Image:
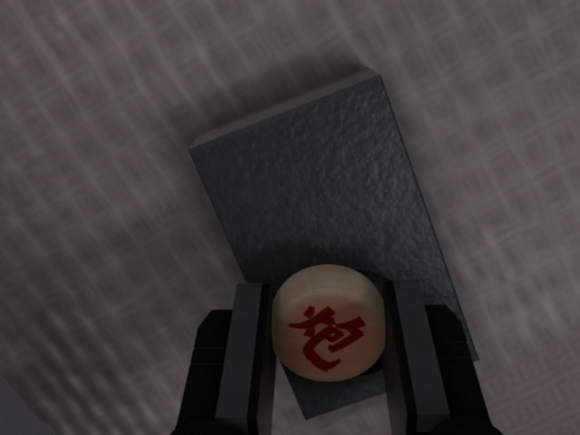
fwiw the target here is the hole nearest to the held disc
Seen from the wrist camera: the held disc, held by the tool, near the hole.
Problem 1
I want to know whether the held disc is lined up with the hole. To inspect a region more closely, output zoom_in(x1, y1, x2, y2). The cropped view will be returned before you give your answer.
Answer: zoom_in(180, 150, 450, 420)
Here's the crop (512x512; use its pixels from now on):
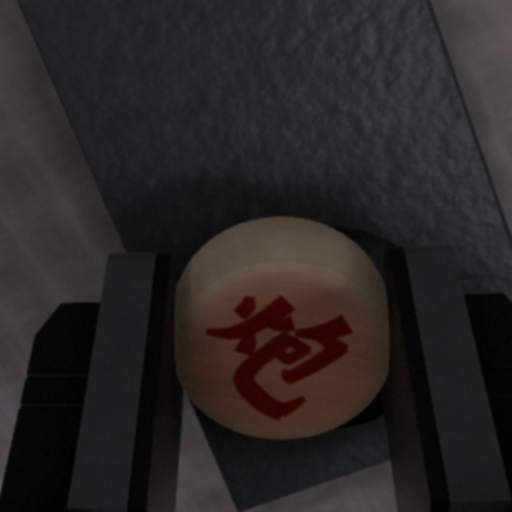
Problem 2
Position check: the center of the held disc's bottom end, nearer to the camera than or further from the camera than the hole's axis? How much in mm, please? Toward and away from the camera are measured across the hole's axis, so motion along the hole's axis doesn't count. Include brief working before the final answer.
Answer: Leading end at (279, 299), hole at (330, 330)
Gap along the axis ≈ 7.0 mm
Pushed straight in, it lands at (276, 276)
Its miss has a component of 63.0 px nearer to the camera
Scale that way ≈ 7.85 px/mm
Offset = 63.0 / 7.85 = 8.0 mm
So: nearer, 8.0 mm
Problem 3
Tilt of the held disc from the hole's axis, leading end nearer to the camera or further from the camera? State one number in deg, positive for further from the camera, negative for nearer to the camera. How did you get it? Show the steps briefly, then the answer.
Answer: If it were straight, the held disc would be seen about 23° from end-on
It's seen about 36° from end-on
Its back end leans 36 - 23 = 13° further from the camera, so its leading end points nearer to the camera
So: -13
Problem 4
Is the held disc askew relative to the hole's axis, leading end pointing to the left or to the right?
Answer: right
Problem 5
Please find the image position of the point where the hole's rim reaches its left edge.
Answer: (222, 349)
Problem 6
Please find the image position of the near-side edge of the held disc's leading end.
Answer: (260, 212)
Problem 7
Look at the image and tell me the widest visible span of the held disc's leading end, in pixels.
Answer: 208 px
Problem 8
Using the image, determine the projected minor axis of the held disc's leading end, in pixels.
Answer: 170 px
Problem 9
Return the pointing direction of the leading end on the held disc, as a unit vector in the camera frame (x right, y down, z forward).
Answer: [0.02, -0.47, 0.88]
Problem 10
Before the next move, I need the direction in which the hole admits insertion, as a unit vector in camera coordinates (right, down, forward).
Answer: [-0.01, -0.27, 0.96]
